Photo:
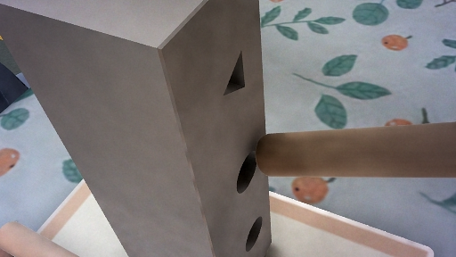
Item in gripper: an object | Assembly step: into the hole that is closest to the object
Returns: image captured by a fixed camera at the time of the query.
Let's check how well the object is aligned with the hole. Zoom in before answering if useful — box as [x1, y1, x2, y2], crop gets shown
[210, 47, 420, 257]
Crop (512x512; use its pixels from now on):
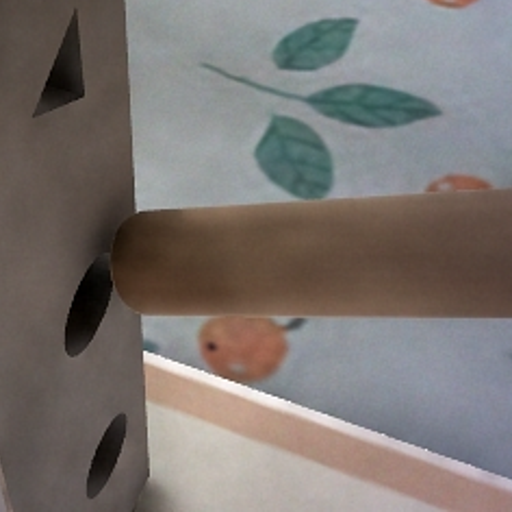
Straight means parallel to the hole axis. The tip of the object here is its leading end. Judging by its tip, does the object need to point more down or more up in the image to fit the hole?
up
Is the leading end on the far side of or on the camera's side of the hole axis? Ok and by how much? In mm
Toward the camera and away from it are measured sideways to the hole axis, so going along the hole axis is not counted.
Far side, 1.1 mm
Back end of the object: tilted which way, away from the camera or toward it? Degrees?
Toward the camera, 18°
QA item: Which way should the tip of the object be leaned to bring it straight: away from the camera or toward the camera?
The tip should be leaned 18° toward the camera.
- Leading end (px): (124, 263)
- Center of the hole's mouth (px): (90, 304)
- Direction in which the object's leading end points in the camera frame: [-0.79, 0.06, 0.61]
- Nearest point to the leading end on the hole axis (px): (105, 310)
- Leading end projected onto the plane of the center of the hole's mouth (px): (109, 258)
